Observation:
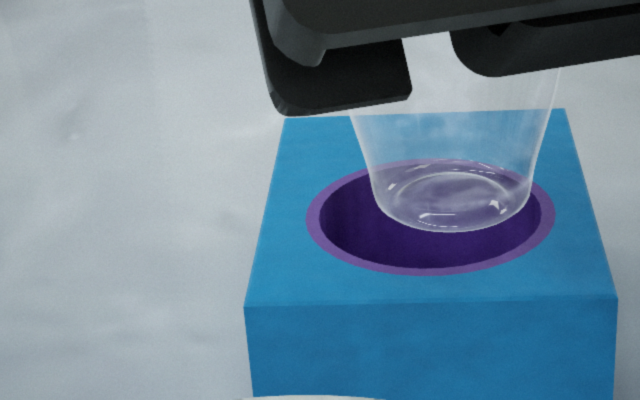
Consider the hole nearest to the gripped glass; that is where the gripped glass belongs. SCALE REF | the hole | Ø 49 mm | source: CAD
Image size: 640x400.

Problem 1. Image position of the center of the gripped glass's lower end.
(451, 202)
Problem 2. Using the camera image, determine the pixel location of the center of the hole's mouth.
(429, 212)
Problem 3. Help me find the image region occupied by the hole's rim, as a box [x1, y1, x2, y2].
[318, 163, 541, 268]
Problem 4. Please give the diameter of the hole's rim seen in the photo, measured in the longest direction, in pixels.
222 px
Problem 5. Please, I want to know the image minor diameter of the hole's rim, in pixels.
104 px
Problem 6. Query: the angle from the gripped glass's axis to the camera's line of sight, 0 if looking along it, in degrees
63°
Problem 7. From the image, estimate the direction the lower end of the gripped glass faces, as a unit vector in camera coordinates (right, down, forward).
[0.07, 0.89, 0.45]
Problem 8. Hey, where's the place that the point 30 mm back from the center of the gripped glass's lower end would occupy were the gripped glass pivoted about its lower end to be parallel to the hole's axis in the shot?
(449, 74)
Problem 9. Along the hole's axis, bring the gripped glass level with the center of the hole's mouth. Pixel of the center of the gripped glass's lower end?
(452, 214)
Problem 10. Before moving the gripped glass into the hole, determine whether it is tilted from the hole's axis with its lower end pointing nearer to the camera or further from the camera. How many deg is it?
Nearer, 1°
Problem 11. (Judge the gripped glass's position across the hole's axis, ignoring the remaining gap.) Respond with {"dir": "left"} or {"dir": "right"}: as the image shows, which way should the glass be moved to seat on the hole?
{"dir": "left"}
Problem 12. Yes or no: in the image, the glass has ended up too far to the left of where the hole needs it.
No
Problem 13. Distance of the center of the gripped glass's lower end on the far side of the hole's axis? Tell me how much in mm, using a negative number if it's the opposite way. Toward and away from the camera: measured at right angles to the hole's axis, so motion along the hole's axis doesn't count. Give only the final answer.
-1.3
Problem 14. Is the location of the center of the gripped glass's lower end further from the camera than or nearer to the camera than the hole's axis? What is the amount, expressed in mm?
Nearer, 1.3 mm
